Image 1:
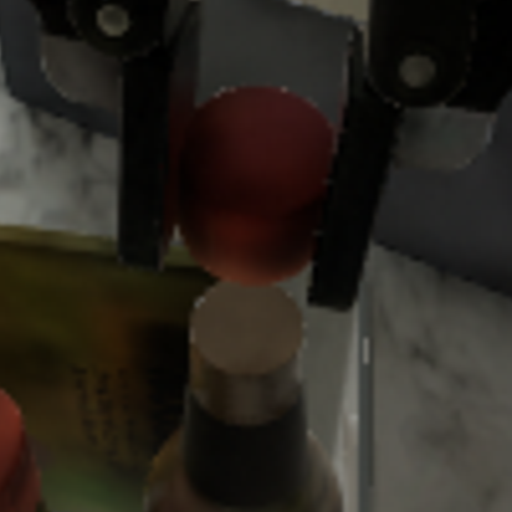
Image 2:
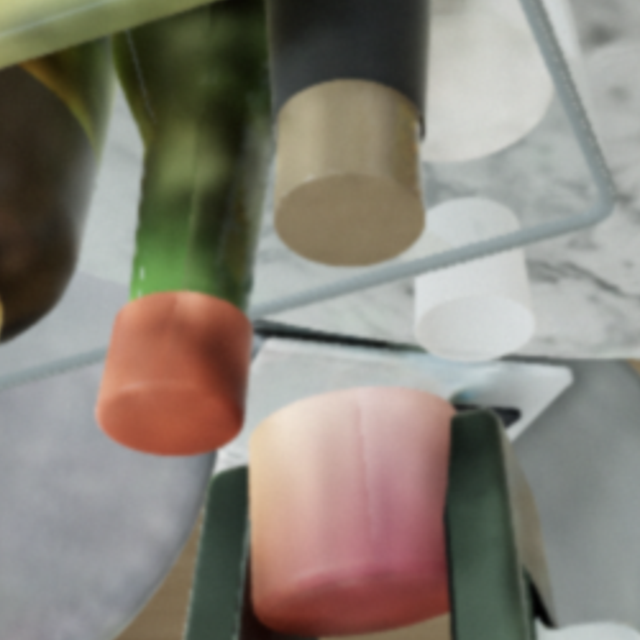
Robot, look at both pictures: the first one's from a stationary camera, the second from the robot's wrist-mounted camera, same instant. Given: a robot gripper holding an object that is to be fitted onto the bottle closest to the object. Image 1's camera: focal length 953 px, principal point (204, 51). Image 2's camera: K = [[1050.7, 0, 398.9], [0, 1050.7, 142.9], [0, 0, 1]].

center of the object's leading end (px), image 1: (252, 216)
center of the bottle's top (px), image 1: (247, 324)
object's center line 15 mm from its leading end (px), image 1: (259, 164)
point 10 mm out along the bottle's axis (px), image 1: (247, 293)
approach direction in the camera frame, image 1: [0.02, 0.75, 0.66]
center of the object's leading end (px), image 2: (354, 433)
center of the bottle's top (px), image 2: (349, 223)
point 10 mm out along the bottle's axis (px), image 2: (349, 282)
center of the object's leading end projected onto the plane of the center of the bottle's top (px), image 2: (354, 221)
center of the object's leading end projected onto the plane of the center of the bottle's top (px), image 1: (250, 324)
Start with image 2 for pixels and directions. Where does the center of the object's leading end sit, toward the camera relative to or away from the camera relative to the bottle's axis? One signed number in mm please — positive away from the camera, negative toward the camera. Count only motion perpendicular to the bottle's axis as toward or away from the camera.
0
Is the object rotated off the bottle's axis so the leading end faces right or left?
left
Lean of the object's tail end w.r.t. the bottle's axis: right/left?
right
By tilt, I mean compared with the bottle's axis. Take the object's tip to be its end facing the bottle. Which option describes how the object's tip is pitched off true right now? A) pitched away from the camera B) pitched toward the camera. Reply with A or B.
B
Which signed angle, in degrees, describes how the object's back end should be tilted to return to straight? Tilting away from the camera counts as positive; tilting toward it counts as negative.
-4°
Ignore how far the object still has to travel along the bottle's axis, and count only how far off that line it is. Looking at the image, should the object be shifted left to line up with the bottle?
Yes
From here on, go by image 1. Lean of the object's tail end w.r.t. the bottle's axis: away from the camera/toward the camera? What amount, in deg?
toward, 7 deg
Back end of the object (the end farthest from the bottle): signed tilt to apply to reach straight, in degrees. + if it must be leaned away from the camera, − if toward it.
7°
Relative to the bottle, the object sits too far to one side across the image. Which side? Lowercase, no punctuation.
right
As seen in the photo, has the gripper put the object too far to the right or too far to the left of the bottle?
It has put it too far to the right.
